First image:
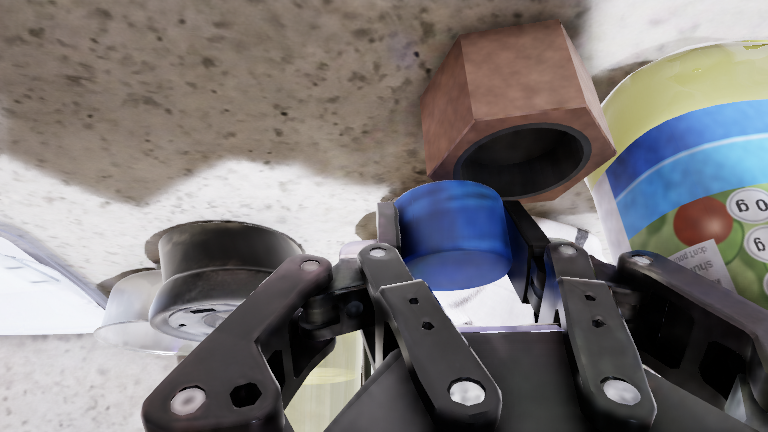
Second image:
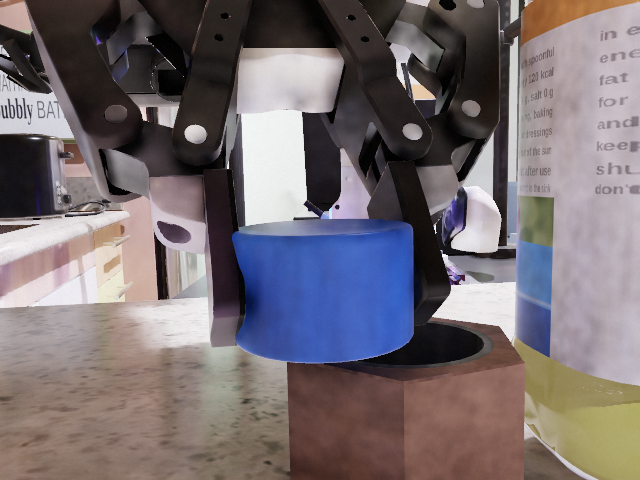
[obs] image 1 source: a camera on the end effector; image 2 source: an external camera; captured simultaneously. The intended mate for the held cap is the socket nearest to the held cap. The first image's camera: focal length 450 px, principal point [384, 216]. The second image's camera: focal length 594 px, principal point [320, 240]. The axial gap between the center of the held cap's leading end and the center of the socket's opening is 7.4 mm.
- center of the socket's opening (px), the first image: [520, 166]
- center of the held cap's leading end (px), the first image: [445, 208]
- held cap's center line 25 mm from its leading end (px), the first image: [451, 269]
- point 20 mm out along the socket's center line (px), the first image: [530, 215]
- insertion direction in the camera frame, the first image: [-0.04, -0.88, 0.48]
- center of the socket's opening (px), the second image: [402, 340]
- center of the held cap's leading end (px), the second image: [323, 336]
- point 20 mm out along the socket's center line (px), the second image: [401, 267]
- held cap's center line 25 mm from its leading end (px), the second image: [320, 231]
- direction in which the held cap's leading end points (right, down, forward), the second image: [0.03, 0.99, 0.12]
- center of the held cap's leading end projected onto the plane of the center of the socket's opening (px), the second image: [324, 366]
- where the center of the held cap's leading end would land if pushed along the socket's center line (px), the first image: [443, 191]
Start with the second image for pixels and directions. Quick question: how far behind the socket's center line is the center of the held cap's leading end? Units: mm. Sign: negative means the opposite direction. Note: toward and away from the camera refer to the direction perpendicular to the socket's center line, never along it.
-22.7
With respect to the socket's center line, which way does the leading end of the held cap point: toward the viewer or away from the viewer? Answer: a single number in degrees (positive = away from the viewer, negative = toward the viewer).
1
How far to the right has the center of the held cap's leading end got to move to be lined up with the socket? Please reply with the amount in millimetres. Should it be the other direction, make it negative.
19.7
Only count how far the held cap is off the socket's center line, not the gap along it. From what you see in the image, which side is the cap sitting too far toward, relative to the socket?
The left
